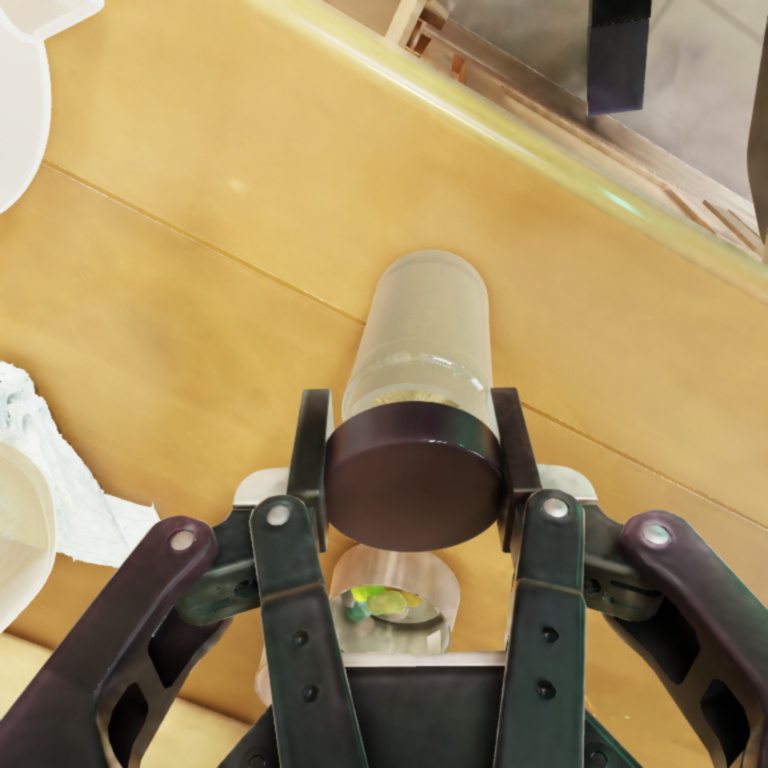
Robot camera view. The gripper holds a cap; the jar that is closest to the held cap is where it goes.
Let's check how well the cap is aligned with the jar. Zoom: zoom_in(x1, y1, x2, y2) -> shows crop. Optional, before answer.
zoom_in(310, 320, 620, 630)
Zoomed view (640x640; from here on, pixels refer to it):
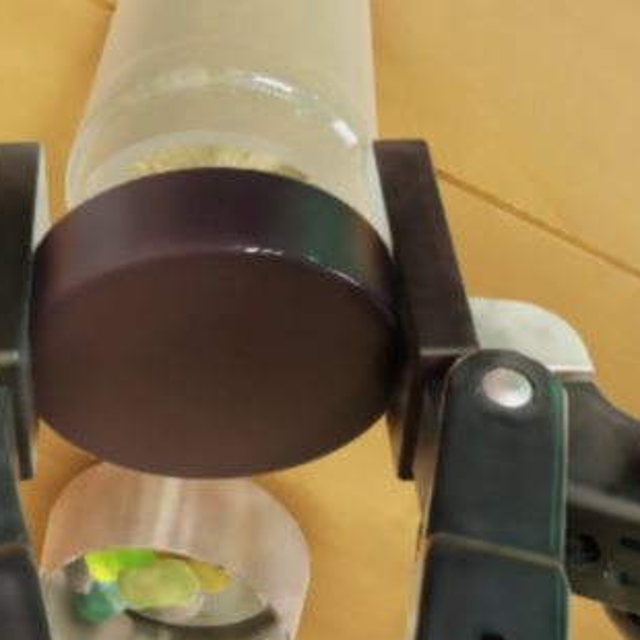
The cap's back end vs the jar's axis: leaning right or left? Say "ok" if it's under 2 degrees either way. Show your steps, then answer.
Leading end at (209, 295)
10 mm back along its center line: (212, 363)
If it were straight, that would be at (202, 352)
The difference has a component of 10.7 px right
At about 8.83 px/mm, that's 10.7 / 8.83 = 1.2 mm
Its back end leans asin(1.2 / 10) = 7° that way, so its leading end points left
So: Right
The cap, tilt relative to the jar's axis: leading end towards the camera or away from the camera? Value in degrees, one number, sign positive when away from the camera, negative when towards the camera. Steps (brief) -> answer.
Leading end at (209, 295)
10 mm back along its center line: (212, 363)
If it were straight, that would be at (202, 352)
The difference has a component of 11.8 px away from the camera
At about 6.54 px/mm, that's 11.8 / 6.54 = 1.8 mm
Its back end leans asin(1.8 / 10) = 10° that way, so its leading end points towards the camera
So: -10
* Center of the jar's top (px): (214, 260)
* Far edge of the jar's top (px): (201, 374)
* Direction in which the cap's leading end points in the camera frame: [0.00, -0.69, 0.72]
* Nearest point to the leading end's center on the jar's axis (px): (210, 296)
